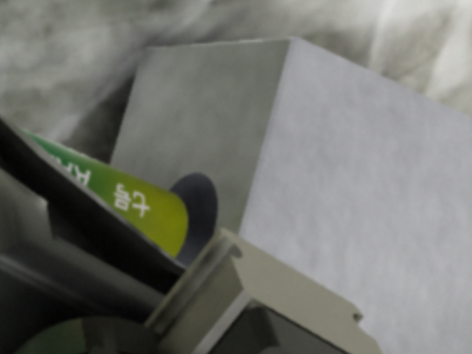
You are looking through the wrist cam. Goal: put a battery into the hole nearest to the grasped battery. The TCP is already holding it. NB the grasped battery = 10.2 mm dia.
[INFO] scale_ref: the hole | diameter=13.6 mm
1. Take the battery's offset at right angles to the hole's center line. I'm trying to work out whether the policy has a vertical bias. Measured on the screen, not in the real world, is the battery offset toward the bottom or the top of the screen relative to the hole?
Bottom
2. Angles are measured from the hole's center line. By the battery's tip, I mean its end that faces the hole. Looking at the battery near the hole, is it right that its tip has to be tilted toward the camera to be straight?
Yes
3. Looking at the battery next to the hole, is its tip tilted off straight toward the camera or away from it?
Its tip is tilted off away from the camera.
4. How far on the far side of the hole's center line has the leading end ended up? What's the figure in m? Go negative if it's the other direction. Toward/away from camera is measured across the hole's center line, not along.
0.0000
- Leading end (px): (161, 232)
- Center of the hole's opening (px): (183, 224)
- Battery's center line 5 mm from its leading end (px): (131, 220)
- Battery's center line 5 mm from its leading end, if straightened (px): (128, 220)
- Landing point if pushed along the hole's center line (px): (178, 238)
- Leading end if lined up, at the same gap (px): (166, 218)
